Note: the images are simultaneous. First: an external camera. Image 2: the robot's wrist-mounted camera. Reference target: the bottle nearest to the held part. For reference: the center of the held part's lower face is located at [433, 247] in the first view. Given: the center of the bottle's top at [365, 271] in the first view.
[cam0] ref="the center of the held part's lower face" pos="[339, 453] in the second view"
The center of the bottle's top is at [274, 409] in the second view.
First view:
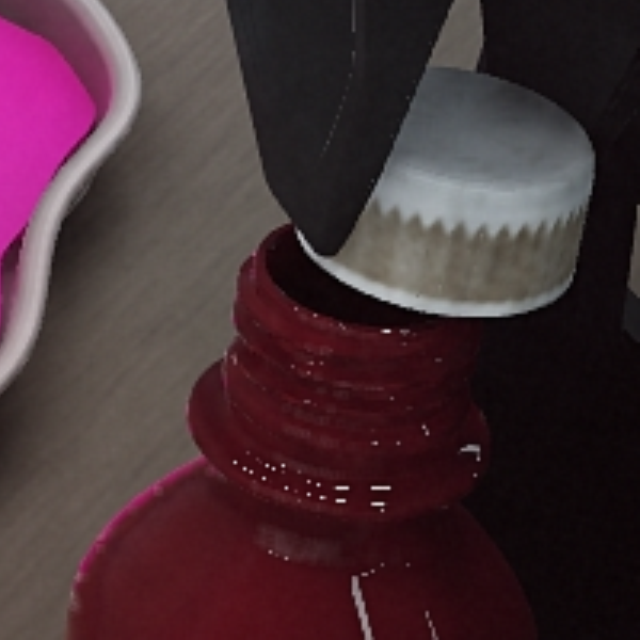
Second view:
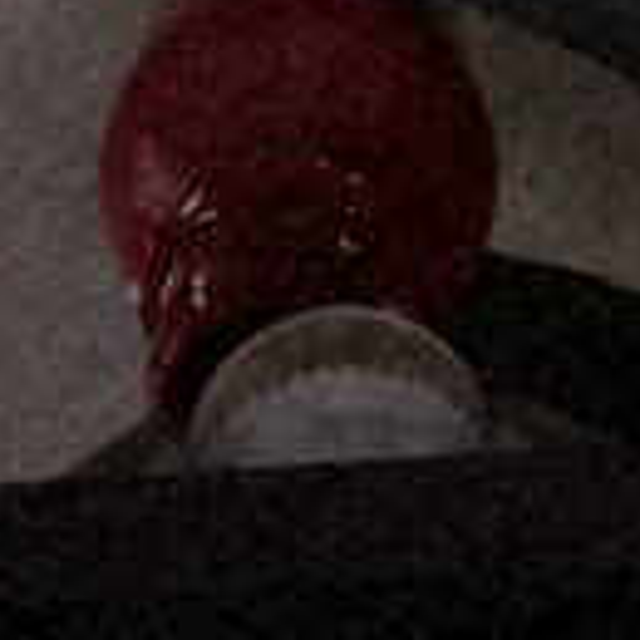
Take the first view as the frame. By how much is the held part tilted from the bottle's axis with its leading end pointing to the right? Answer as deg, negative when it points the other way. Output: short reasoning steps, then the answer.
Leading end at [433, 247]
10 mm back along its center line: [451, 166]
If it were straight, that would be at [448, 168]
The difference has a component of 2.8 px to the right
At about 9.47 px/mm, that's 2.8 / 9.47 = 0.3 mm
Its rear end leans asin(0.3 / 10) = 2° that way, so its leading end points to the left
Final answer: -2

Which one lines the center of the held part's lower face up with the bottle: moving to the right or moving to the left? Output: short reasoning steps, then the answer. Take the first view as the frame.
Leading end at [433, 247], bottle at [365, 271]
Gap along the axis ≈ 3.1 mm
Pushed straight on, it lands at [429, 271]
Its miss has a component of 63.1 px to the right
Scale that way ≈ 9.34 px/mm
Offset = 63.1 / 9.34 = 6.8 mm
Final answer: Left

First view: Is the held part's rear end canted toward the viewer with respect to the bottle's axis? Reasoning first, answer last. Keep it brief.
Leading end at [433, 247]
10 mm back along its center line: [451, 166]
If it were straight, that would be at [448, 168]
The difference has a component of 2.8 px away from the viewer
At about 4.66 px/mm, that's 2.8 / 4.66 = 0.6 mm
Its rear end leans asin(0.6 / 10) = 3° that way, so its leading end points toward the viewer
Final answer: No
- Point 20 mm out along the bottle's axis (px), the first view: [392, 111]
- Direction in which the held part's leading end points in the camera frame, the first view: [-0.12, 0.88, 0.47]
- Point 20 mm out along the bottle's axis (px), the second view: [258, 554]
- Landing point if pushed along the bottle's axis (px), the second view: [340, 433]
